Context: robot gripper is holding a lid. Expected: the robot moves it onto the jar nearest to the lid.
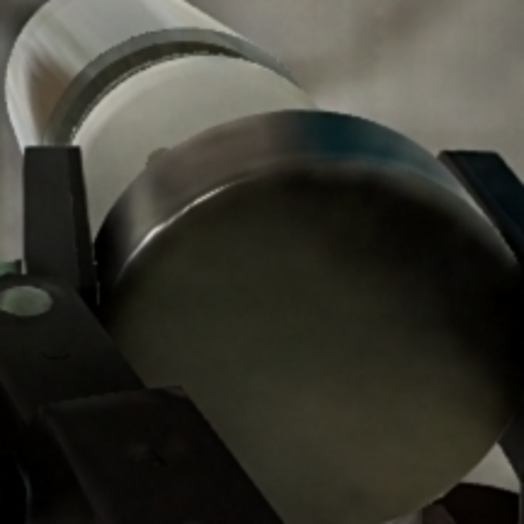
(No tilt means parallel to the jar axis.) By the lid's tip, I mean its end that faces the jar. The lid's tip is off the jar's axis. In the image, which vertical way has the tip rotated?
Up
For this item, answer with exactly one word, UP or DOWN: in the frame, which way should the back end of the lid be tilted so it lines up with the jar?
UP
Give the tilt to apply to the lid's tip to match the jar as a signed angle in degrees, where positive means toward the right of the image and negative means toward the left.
-2.4°
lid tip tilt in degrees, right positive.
2.4
